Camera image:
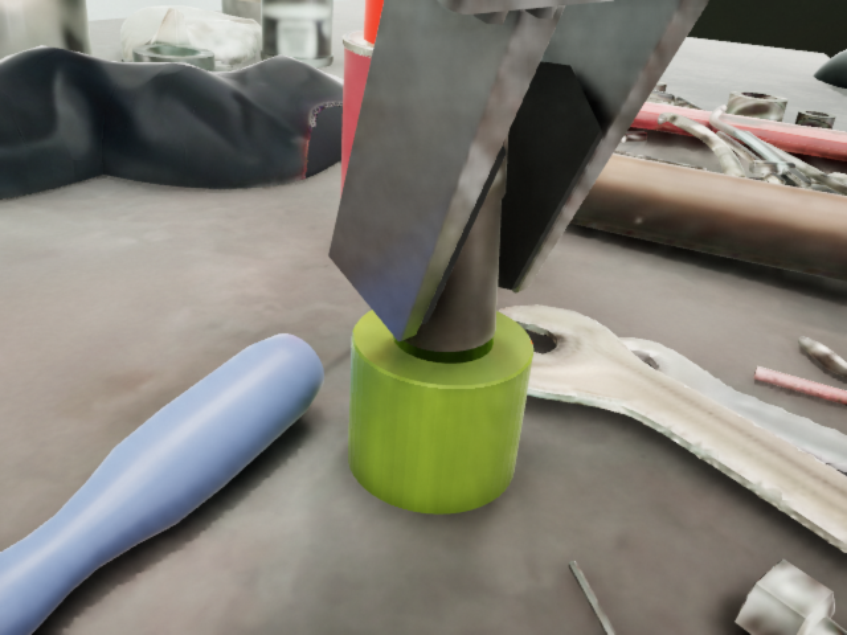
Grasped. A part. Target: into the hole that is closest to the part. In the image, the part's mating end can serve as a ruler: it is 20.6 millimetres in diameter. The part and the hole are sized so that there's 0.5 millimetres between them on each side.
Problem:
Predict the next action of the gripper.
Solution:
Tilt the part's top 4° to the right, pivoting on its leading end. Move the part 3.2 mm further from the camera. Then slide it straight in.
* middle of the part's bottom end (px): [446, 328]
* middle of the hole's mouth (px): [443, 336]
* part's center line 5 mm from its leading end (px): [446, 306]
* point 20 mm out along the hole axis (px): [451, 249]
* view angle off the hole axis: 61°
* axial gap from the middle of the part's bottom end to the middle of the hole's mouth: 3.9 mm
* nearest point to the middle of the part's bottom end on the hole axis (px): [444, 320]
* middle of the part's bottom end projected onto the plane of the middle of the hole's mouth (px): [444, 344]
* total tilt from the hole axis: 5°
